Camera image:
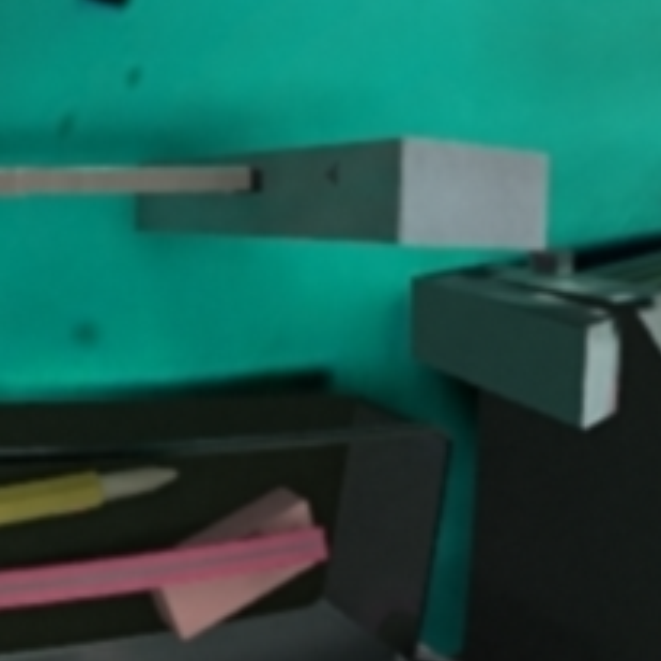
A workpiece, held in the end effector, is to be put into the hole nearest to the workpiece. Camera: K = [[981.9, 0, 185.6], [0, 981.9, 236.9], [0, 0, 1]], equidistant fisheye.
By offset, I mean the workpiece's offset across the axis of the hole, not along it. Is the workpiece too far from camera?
No
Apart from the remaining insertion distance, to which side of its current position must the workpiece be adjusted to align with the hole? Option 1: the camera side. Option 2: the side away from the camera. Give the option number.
2
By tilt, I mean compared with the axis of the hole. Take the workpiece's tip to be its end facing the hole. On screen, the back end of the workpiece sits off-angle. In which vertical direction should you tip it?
Up
